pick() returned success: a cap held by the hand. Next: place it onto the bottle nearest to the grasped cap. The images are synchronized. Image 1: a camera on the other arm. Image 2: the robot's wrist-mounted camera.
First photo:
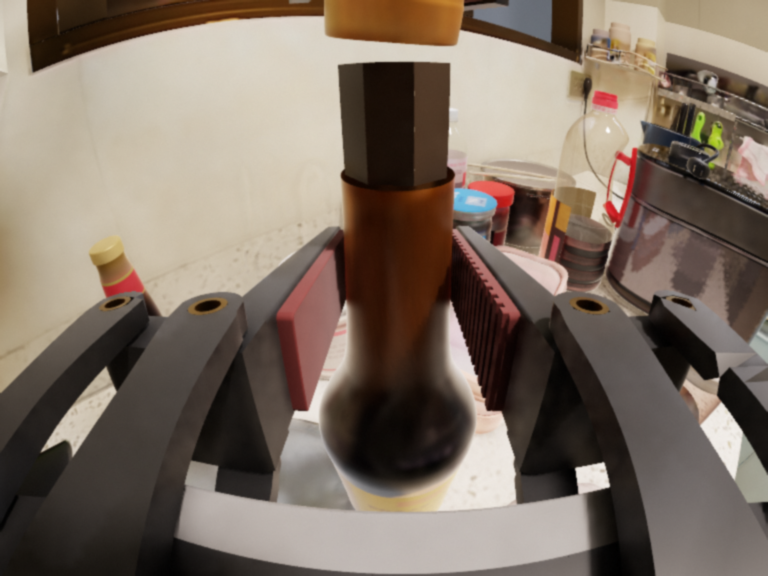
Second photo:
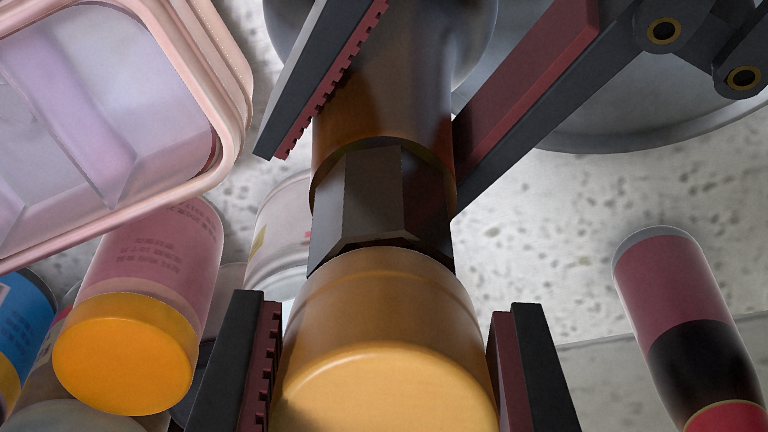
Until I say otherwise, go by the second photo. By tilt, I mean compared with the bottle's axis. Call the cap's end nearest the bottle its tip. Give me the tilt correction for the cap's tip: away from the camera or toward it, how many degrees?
Toward the camera, 12°
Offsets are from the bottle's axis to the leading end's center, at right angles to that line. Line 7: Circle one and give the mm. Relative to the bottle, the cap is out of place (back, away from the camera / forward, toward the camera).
Back, away from the camera, 2.5 mm
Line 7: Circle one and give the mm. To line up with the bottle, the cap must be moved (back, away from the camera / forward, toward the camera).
Forward, toward the camera, 2.5 mm
